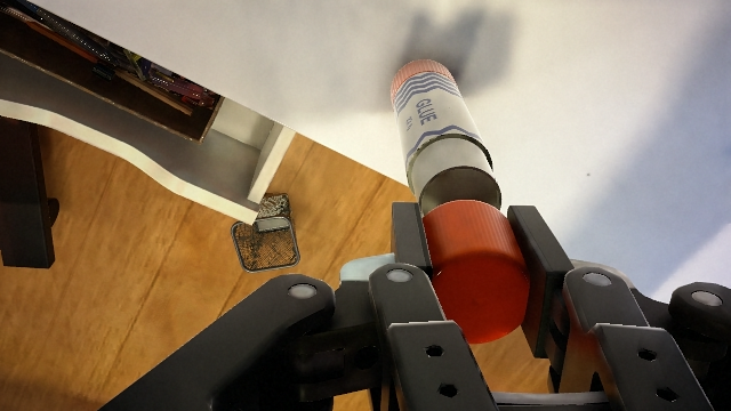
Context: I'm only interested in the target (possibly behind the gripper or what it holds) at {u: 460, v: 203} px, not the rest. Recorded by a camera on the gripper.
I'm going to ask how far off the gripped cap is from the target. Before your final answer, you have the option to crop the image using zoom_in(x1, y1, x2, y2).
zoom_in(310, 90, 570, 350)
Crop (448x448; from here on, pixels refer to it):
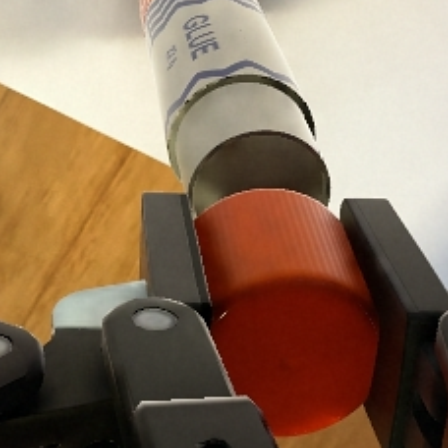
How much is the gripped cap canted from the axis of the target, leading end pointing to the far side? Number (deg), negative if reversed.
1
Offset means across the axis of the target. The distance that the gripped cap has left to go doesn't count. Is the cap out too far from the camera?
Yes
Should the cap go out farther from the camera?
No
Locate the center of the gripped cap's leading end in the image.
x=261, y=266
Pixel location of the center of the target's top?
x=258, y=195
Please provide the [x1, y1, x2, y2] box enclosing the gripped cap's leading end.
[172, 187, 351, 339]
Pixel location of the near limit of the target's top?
x=239, y=133
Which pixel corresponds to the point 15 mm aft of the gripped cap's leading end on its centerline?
x=277, y=323
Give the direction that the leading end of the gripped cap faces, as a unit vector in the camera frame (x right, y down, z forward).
[-0.01, -0.47, 0.88]
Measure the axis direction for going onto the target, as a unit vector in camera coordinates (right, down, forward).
[-0.03, -0.48, 0.88]
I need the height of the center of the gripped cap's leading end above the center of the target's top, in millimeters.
16
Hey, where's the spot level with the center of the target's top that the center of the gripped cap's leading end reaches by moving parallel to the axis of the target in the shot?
x=245, y=213
